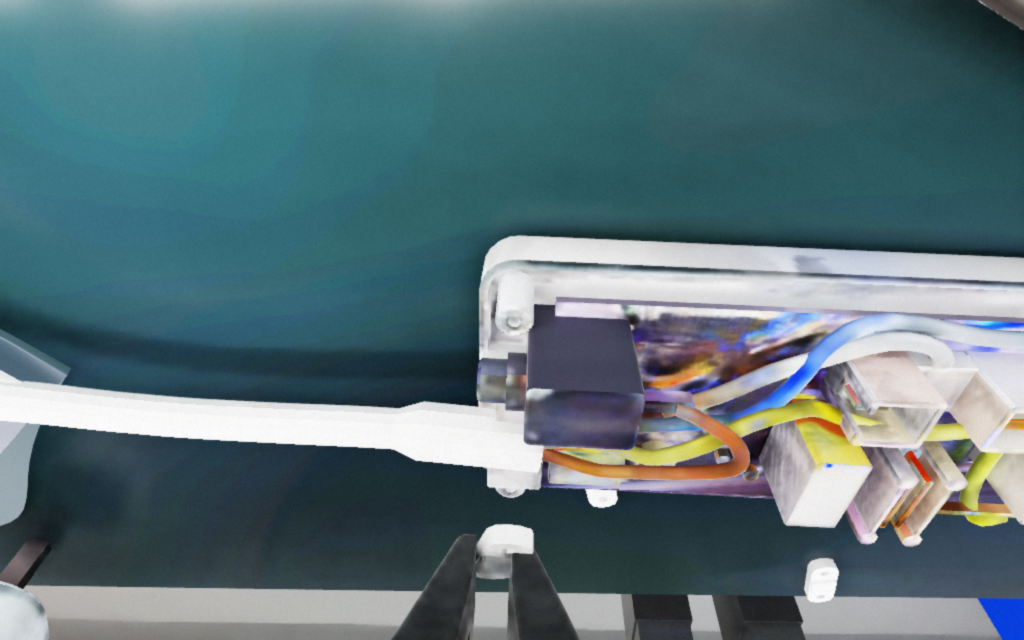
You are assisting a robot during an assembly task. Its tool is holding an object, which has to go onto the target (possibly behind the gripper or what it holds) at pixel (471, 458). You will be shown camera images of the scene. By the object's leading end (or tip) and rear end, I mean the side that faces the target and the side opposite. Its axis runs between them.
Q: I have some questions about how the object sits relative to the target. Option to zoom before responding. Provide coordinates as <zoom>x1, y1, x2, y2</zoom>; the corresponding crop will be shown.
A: <zoom>310, 300, 650, 640</zoom>
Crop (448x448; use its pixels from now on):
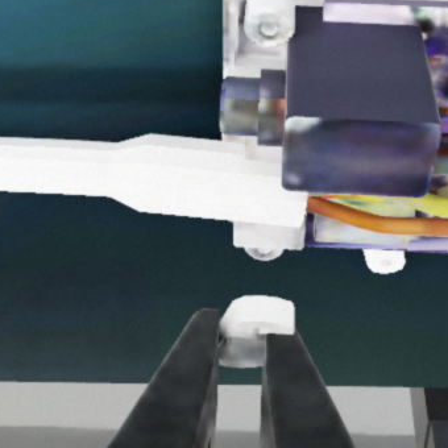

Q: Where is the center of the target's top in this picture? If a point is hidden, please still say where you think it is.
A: (213, 209)

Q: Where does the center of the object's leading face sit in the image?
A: (250, 322)

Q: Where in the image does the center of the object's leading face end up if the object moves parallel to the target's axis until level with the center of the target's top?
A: (256, 215)

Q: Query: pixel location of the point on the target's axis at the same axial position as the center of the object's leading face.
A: (200, 316)

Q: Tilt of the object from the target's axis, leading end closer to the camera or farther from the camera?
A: Closer

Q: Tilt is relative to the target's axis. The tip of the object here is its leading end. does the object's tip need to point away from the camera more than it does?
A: yes

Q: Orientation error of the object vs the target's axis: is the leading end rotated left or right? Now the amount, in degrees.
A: 1° left

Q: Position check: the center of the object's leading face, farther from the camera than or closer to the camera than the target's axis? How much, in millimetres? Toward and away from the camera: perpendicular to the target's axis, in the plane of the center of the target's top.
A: 0.5 mm farther

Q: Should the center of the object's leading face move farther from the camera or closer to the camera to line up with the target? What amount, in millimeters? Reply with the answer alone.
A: 0.5 mm closer

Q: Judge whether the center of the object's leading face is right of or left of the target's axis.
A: Right

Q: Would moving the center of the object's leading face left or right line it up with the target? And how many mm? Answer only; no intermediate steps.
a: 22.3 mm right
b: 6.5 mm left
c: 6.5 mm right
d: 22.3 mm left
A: b

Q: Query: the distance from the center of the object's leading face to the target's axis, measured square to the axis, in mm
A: 6.6

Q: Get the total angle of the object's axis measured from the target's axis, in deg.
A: 14
